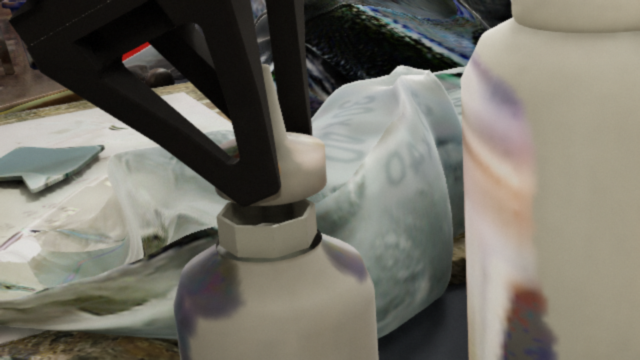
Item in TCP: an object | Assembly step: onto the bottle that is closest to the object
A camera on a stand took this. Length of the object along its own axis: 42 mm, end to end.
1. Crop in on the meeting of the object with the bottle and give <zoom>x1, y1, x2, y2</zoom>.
<zoom>190, 0, 480, 290</zoom>
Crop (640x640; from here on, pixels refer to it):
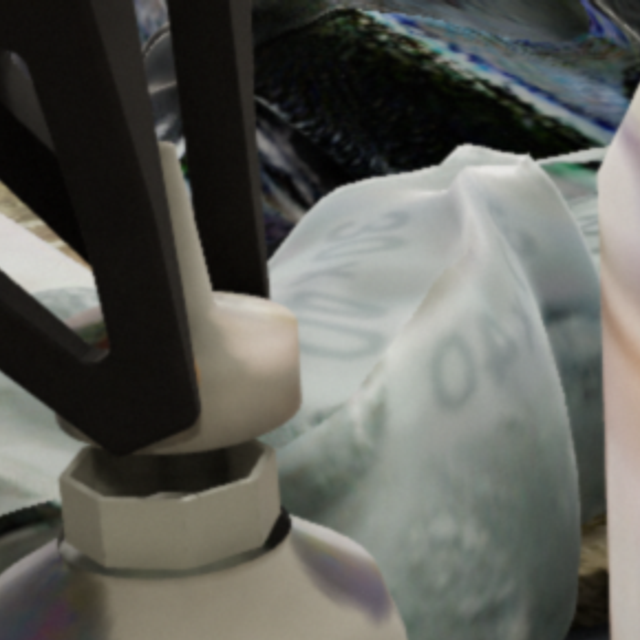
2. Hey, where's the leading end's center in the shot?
[179, 410]
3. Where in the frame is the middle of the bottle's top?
[167, 462]
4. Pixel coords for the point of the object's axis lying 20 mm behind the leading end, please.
[169, 284]
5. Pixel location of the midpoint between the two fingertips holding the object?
[199, 388]
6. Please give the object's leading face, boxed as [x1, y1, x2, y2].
[56, 368, 301, 458]
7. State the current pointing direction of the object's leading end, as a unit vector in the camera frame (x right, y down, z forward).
[0.05, 0.93, 0.35]
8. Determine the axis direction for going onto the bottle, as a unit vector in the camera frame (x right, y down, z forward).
[0.08, 0.94, 0.33]
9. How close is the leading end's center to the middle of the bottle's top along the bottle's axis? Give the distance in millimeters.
2.8 mm
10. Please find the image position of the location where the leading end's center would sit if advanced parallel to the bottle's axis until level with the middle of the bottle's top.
[181, 428]
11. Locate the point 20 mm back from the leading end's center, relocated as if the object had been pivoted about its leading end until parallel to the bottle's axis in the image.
[166, 283]
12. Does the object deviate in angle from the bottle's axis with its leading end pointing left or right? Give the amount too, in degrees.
Left, 1.3°
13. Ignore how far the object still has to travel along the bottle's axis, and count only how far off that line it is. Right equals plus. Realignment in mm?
-2.5 mm
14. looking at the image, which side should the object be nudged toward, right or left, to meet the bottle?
left
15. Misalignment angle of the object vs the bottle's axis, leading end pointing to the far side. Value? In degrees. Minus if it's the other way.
1.3
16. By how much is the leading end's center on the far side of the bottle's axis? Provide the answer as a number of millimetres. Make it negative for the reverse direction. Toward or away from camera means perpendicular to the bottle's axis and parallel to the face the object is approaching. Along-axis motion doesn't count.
13.6
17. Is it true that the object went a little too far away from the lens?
Yes
